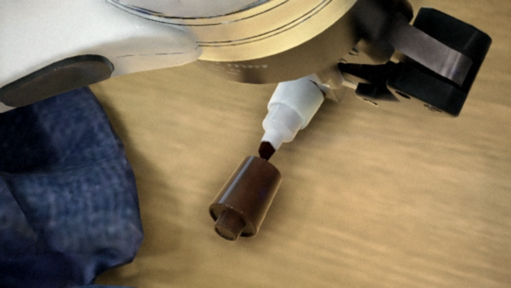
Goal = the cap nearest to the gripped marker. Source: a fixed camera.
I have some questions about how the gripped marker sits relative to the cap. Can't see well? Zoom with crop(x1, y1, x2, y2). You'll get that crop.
crop(200, 80, 320, 200)
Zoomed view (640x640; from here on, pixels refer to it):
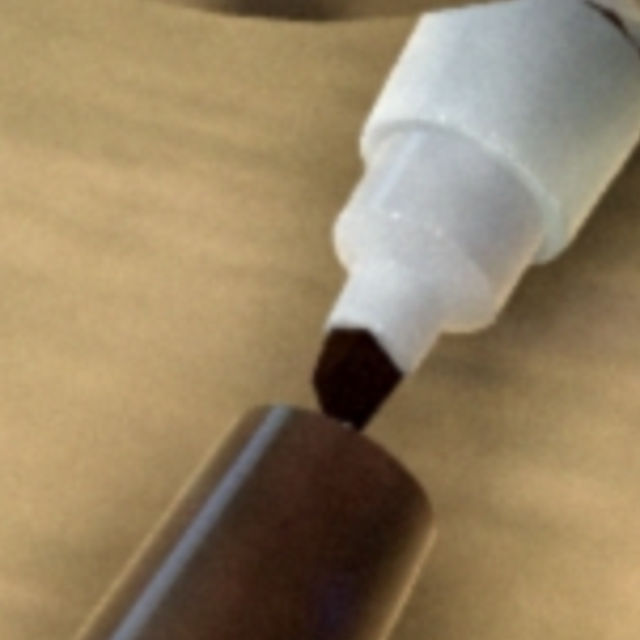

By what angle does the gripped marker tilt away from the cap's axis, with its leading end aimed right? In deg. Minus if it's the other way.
0

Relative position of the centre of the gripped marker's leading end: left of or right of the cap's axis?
Left

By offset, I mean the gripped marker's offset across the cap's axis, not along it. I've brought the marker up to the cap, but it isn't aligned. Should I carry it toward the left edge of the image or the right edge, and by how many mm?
The right edge, 2.0 mm
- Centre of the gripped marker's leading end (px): [326, 431]
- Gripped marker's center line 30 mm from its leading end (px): [529, 90]
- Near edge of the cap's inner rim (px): [359, 435]
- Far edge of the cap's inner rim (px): [310, 517]
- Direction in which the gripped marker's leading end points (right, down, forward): [-0.46, 0.76, -0.46]
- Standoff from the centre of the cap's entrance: 2.8 mm
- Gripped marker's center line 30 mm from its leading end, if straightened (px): [528, 89]
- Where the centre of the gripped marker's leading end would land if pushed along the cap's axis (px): [307, 464]
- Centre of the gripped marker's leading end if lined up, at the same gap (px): [354, 443]
